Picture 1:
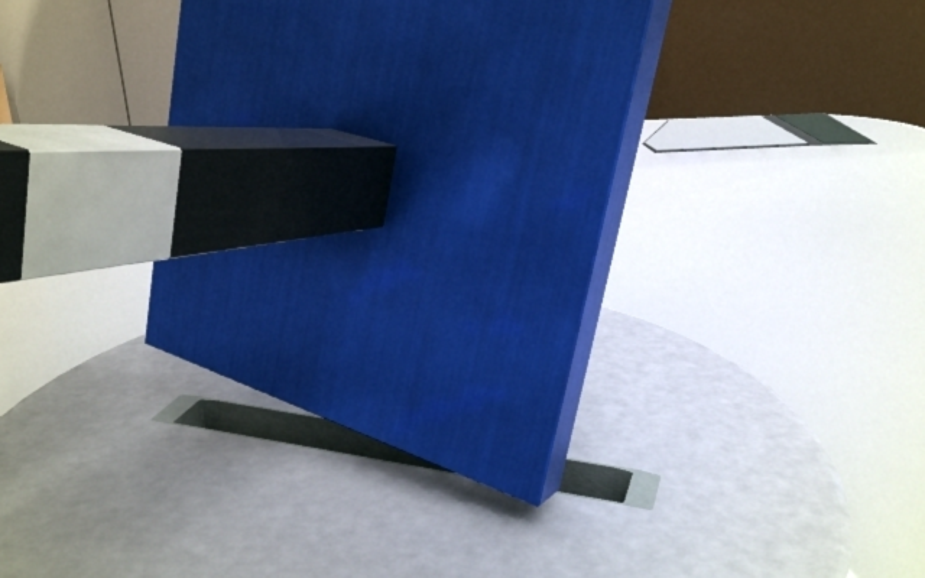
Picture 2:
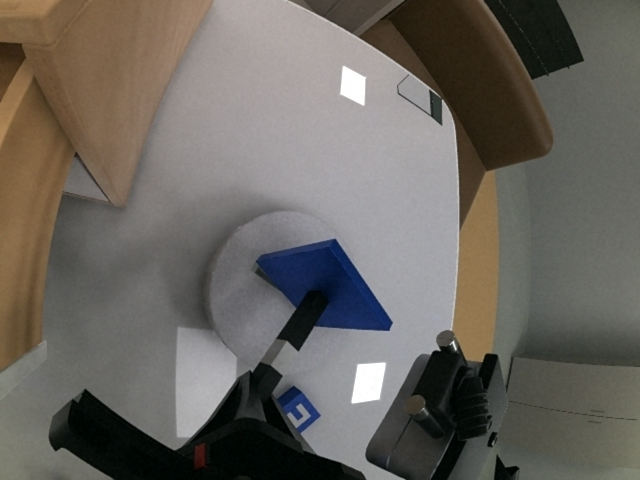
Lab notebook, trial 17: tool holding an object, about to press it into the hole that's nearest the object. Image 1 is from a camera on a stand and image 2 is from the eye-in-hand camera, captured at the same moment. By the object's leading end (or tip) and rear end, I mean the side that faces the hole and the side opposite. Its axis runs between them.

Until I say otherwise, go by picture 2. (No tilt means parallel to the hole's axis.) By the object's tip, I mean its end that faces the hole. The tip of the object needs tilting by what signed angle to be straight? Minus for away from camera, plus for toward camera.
-12°

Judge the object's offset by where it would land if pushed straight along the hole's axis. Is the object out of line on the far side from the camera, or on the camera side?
On the camera side, 9.0 mm.

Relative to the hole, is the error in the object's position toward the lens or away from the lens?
Toward the lens

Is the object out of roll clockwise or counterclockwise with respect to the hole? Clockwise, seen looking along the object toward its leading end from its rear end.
Clockwise

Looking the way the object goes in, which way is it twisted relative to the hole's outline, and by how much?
Clockwise, 11°

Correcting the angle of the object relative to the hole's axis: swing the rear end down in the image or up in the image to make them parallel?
Down
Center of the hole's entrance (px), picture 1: (392, 445)
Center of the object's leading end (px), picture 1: (333, 411)
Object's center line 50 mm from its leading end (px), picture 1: (384, 96)
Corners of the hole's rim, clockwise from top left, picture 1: (172, 422), (201, 397), (633, 470), (624, 503)
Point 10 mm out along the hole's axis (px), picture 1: (389, 391)
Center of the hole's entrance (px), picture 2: (294, 294)
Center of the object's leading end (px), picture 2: (288, 293)
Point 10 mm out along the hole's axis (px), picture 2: (299, 295)
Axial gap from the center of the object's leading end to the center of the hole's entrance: 6.9 mm
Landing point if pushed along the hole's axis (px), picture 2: (284, 292)
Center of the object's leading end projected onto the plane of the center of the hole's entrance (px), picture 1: (336, 448)
